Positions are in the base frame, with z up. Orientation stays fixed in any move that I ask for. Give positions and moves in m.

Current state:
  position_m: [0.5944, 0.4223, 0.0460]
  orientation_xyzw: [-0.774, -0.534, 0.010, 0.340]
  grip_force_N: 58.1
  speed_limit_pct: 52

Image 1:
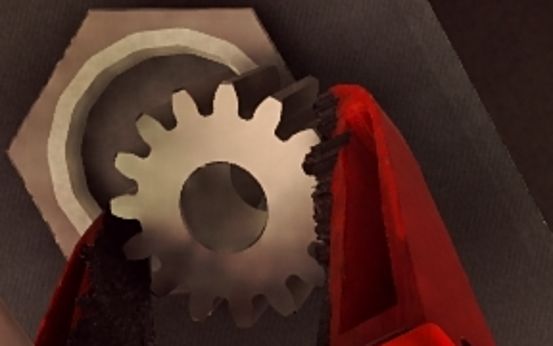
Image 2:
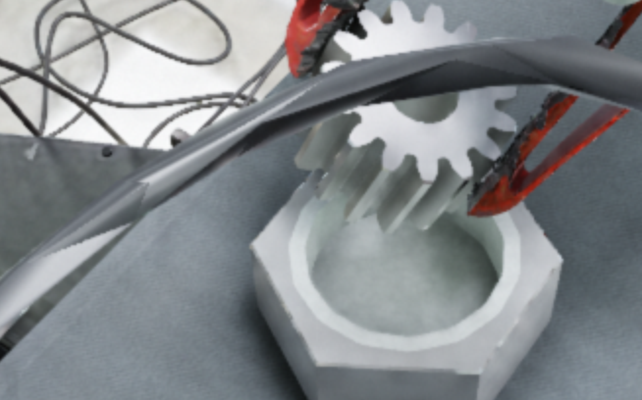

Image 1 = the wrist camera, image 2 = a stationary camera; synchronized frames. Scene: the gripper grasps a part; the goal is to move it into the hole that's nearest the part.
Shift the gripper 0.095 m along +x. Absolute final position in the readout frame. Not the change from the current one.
[0.6894, 0.4223, 0.0460]
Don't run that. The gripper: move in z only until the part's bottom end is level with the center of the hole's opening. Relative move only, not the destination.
[0.0000, 0.0000, -0.0112]
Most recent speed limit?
52%
